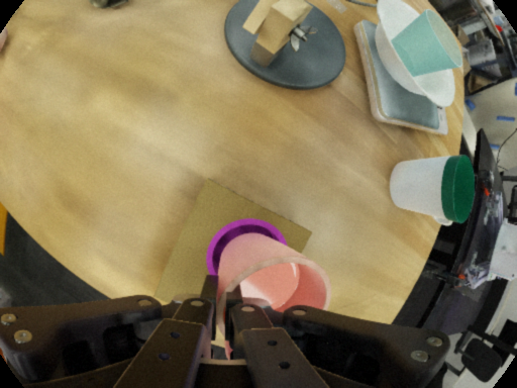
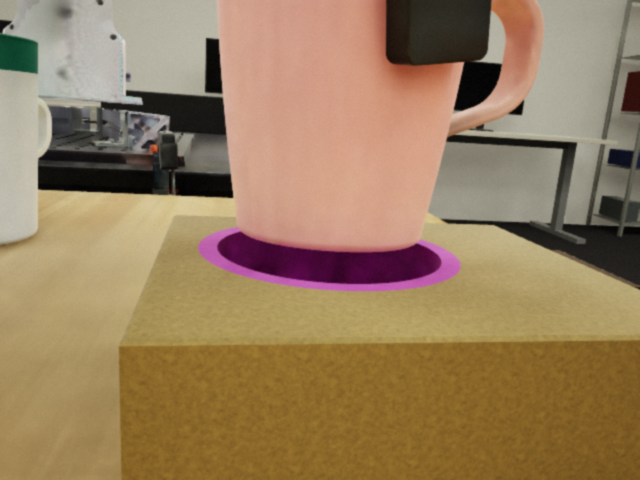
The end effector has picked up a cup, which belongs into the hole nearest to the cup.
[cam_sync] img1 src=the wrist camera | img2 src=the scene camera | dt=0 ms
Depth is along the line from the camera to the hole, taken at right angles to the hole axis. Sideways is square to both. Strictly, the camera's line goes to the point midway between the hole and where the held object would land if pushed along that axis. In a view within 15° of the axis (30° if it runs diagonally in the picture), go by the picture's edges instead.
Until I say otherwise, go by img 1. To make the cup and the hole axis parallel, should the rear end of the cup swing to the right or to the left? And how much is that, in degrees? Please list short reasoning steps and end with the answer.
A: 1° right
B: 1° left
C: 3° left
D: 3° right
Leading end at (250, 260)
50 mm back along its center line: (269, 295)
If it were straight, that would be at (265, 293)
The difference has a component of 2.3 px to the right
At about 1.74 px/mm, that's 2.3 / 1.74 = 1.3 mm
Its rear end leans asin(1.3 / 50) = 1° that way, so its leading end points to the left
=> B
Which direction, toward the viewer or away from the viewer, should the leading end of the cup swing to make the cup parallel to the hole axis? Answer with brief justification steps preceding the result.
If it were straight, the cup would be seen about 25° from end-on
It's seen about 28° from end-on
Its rear end leans 28 - 25 = 3° away from the viewer, so its leading end points toward the viewer
=> Away
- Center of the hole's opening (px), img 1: (248, 259)
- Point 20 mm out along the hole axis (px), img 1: (253, 269)
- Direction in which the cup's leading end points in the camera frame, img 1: [-0.26, -0.11, 0.96]
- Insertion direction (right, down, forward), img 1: [-0.22, -0.08, 0.97]
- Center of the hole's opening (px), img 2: (329, 249)
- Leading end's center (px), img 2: (328, 235)
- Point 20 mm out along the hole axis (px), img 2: (334, 173)
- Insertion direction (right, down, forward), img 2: [-0.07, 0.97, 0.23]
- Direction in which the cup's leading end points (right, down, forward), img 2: [-0.07, 0.98, 0.17]
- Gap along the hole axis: 3.7 mm
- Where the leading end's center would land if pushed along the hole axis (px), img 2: (327, 249)
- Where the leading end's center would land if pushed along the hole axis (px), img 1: (249, 259)
